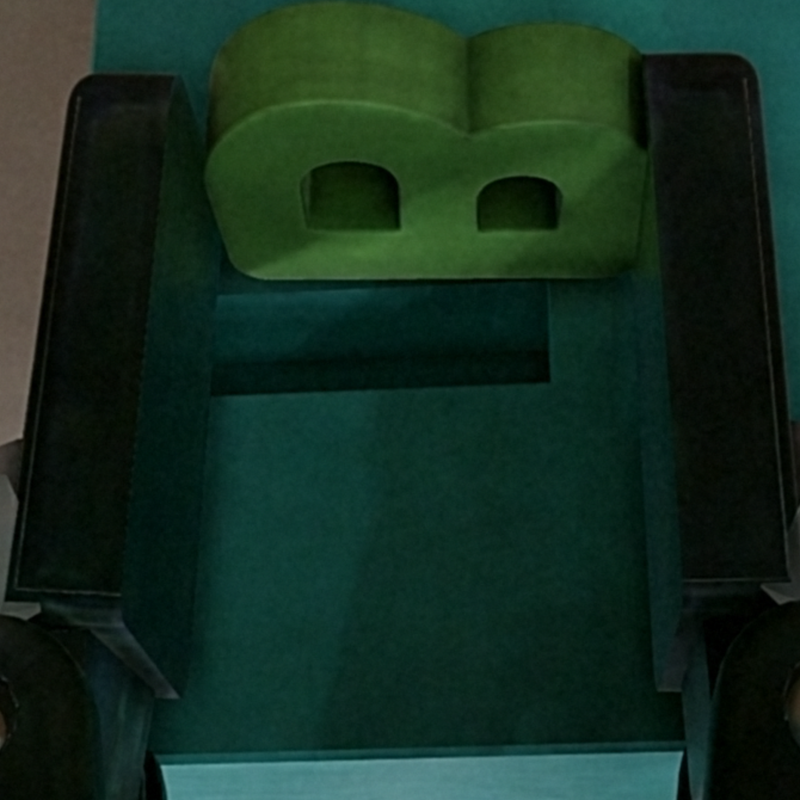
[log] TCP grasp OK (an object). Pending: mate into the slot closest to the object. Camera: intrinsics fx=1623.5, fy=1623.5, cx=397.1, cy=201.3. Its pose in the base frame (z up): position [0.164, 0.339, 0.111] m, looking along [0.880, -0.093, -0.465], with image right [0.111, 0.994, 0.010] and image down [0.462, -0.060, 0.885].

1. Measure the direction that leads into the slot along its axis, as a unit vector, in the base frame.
[1.00, -0.03, 0.00]
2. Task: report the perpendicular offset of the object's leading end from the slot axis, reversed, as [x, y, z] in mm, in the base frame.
[-0.2, -7.2, 4.2]
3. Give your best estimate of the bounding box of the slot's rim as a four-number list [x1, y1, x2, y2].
[159, 280, 555, 398]
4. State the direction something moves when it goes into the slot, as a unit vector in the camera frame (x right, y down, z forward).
[0.08, 0.46, 0.88]
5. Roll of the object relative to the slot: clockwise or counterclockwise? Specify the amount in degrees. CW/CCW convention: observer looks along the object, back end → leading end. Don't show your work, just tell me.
Clockwise, 1°
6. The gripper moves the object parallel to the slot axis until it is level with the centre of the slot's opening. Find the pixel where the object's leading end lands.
(442, 288)
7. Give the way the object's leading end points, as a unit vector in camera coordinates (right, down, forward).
[0.02, 0.49, 0.87]
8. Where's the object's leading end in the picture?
(435, 233)
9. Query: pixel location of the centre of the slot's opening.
(355, 338)
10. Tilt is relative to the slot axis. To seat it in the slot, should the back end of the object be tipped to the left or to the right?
left
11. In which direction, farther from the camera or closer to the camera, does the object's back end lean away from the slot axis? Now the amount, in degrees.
Farther, 1°
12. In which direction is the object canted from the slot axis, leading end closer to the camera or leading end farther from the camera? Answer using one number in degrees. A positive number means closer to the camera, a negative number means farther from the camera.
1
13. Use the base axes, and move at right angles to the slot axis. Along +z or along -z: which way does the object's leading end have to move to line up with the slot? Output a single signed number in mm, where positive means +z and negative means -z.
4.2
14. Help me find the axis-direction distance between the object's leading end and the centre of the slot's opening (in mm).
10.4 mm
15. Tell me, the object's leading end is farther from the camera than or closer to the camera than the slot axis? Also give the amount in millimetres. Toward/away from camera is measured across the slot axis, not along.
Farther, 2.9 mm
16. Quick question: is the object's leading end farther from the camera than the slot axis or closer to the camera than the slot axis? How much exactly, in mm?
Farther, 2.9 mm
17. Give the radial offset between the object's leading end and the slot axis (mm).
8.4 mm
